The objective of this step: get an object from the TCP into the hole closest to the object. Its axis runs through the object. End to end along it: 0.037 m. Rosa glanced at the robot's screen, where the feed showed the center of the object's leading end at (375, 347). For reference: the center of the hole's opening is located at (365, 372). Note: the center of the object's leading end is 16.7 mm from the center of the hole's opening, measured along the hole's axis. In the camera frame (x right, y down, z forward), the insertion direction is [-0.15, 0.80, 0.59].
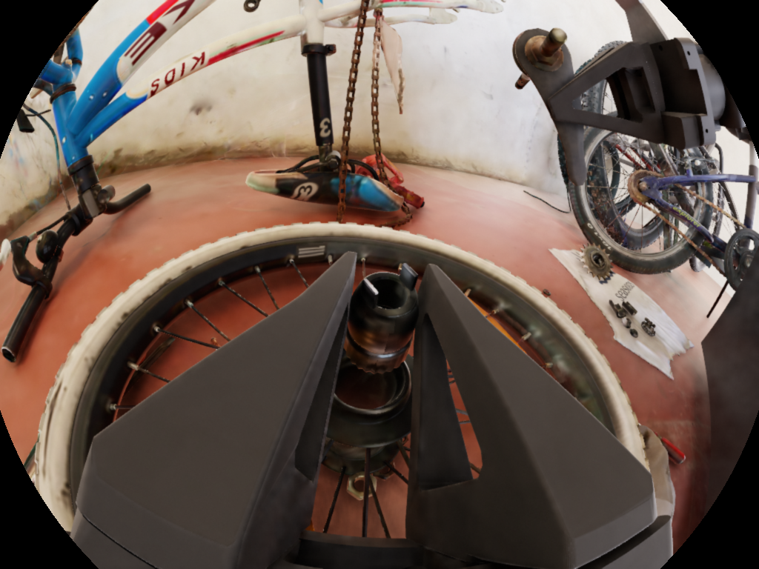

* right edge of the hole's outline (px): (406, 380)
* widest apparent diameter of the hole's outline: 83 px
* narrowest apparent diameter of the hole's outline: 66 px
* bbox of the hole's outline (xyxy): [324, 341, 406, 408]
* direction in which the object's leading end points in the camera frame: [-0.13, 0.69, 0.72]
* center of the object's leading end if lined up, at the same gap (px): (370, 346)
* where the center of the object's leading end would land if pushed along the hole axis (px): (369, 373)

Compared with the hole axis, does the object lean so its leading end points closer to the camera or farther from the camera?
farther

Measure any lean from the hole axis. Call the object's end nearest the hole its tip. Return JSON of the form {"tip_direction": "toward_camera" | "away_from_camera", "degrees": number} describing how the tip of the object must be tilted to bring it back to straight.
{"tip_direction": "toward_camera", "degrees": 9.9}

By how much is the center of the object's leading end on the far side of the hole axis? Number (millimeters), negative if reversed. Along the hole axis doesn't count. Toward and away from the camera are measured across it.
0
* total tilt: 9.9°
